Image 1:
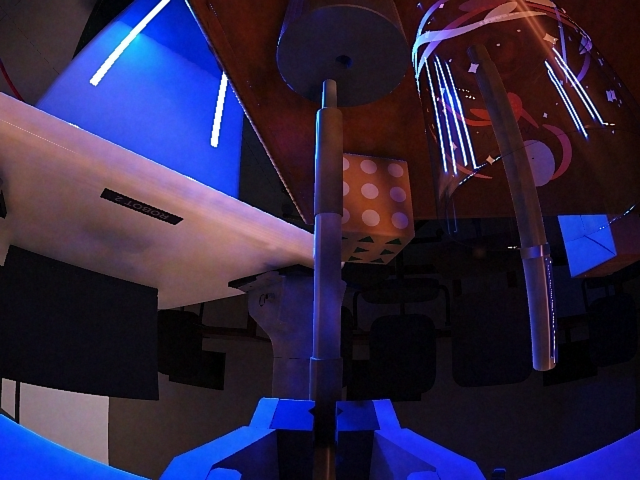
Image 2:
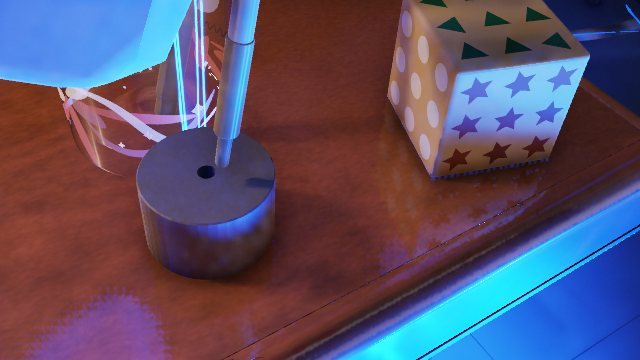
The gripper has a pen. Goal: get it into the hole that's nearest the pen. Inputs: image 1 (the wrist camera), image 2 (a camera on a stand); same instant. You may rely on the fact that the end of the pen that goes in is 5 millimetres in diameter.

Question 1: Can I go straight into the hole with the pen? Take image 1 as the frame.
No. Tilt the pen's rear end 9.3 degrees nearer to the camera, pivoting on its leading end. Move the pen 4.9 mm to the right and 4.3 mm nearer to the camera. Then push it straight in.

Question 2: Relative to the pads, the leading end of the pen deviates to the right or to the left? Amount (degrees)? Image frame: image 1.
0.1 degrees right
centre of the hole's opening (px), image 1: (343, 62)
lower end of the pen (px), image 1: (329, 82)
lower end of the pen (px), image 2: (221, 163)
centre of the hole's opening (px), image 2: (206, 172)
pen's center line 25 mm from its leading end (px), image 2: (230, 106)
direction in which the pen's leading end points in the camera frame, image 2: [-0.20, 0.73, 0.65]
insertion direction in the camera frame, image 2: [-0.06, 0.69, 0.72]
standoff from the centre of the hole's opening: 7.3 mm
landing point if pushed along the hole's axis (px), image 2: (222, 178)
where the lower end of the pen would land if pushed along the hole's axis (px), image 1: (330, 70)
